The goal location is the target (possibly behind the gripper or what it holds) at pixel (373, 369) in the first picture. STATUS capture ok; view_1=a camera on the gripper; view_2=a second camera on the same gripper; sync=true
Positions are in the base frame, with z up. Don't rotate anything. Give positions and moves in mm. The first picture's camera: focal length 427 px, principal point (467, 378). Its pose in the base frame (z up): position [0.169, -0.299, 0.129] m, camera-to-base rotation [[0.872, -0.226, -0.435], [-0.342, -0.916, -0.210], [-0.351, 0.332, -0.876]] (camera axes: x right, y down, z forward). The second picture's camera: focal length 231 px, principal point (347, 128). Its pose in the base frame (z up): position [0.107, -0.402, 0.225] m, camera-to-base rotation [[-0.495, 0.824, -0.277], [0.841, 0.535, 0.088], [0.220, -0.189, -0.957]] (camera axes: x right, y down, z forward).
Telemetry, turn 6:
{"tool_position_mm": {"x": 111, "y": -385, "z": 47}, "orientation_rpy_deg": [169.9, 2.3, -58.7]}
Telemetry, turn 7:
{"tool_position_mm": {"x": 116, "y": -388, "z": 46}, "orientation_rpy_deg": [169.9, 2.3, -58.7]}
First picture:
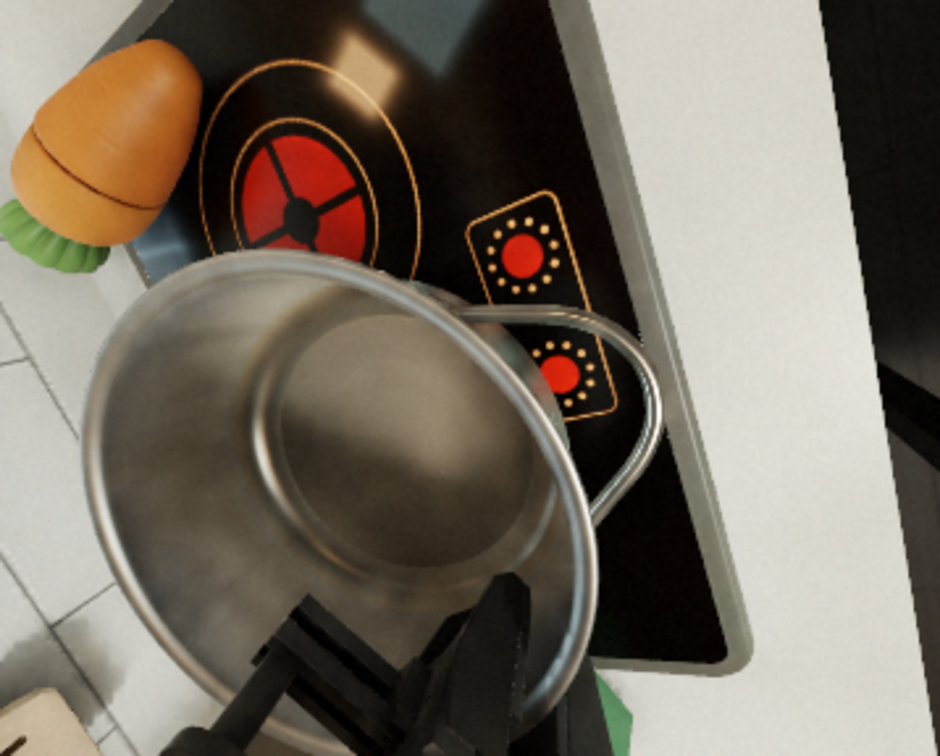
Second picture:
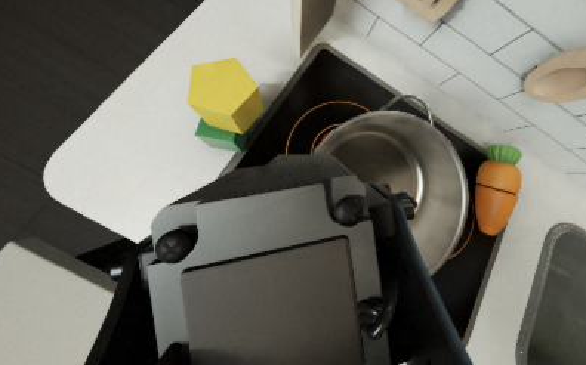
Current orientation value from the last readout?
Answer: [169.9, 2.3, -58.7]

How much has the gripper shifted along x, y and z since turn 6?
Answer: {"x": 5, "y": -3, "z": -1}

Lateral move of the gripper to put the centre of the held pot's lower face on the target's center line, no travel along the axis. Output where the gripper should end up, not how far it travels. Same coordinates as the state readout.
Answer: {"x": 105, "y": -363, "z": 46}

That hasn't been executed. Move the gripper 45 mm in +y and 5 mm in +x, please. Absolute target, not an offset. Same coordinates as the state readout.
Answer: {"x": 121, "y": -343, "z": 46}
